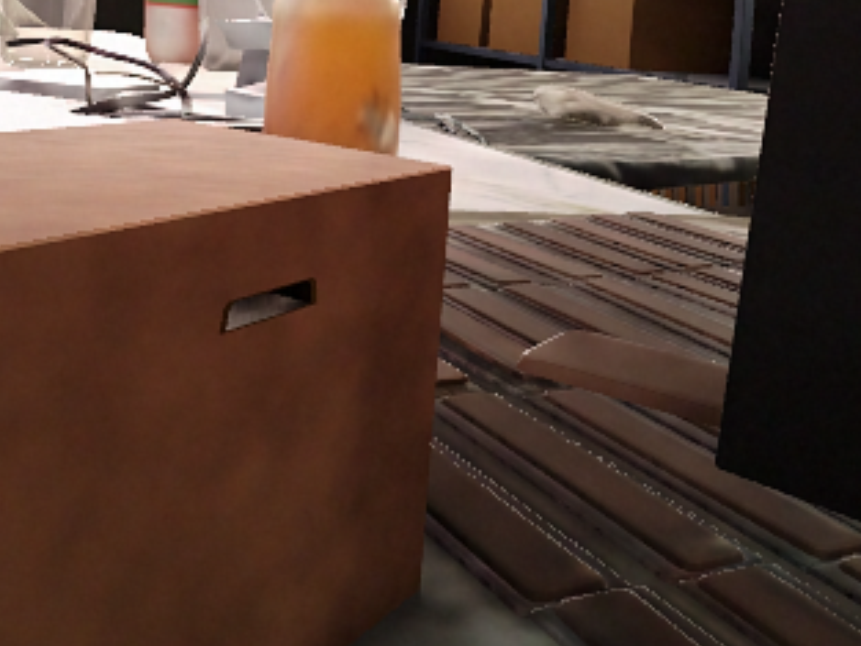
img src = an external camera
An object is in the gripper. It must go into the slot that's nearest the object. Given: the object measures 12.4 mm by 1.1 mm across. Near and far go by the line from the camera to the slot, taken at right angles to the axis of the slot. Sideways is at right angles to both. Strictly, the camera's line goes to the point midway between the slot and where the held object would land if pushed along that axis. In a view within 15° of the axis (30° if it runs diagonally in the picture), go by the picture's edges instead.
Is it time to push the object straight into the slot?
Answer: No. Shift the object 2.7 mm toward the bottom of the picture and 3.5 mm to the far side. Then guide it straight in.
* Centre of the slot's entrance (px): [271, 303]
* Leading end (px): [540, 344]
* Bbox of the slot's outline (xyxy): [227, 281, 311, 329]
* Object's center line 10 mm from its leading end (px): [656, 375]
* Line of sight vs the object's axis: 68 degrees
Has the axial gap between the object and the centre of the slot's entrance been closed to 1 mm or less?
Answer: No
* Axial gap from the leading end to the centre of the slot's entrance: 30.3 mm
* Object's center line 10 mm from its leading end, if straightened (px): [656, 374]
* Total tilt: 0 degrees
